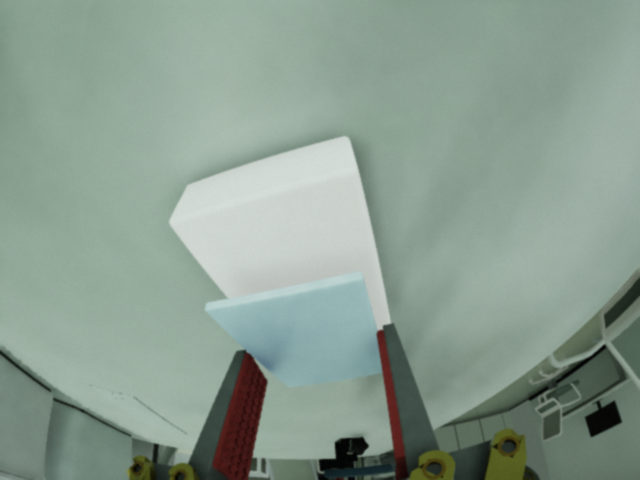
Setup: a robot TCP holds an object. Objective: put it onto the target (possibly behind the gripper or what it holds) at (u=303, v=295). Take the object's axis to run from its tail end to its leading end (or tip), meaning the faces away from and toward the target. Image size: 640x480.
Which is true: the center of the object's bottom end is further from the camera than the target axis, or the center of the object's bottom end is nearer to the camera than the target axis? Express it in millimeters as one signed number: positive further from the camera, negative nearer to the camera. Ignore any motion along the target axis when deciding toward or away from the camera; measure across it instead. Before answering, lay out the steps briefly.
Leading end at (313, 343), target at (303, 295)
Gap along the axis ≈ 14.3 mm
Pushed straight on, it lands at (313, 316)
Its miss has a component of 20.5 px further from the camera
Scale that way ≈ 1.27 px/mm
Offset = 20.5 / 1.27 = 16.1 mm
Final answer: 16.1

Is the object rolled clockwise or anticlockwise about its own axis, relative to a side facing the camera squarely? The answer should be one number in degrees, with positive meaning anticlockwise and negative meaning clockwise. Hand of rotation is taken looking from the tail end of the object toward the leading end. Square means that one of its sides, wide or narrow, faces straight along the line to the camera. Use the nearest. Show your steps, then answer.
Across its leading end, its midline runs from (255, 352) to (377, 331)
Square to the camera, that would run from (250, 345) to (377, 339)
So it's rolled about 15° anticlockwise
Final answer: 15
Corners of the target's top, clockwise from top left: (165, 223), (358, 167), (393, 336), (278, 355)
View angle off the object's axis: 63°
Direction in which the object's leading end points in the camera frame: [-0.06, -0.69, 0.73]
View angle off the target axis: 54°
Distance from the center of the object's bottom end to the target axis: 16.6 mm
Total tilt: 1°
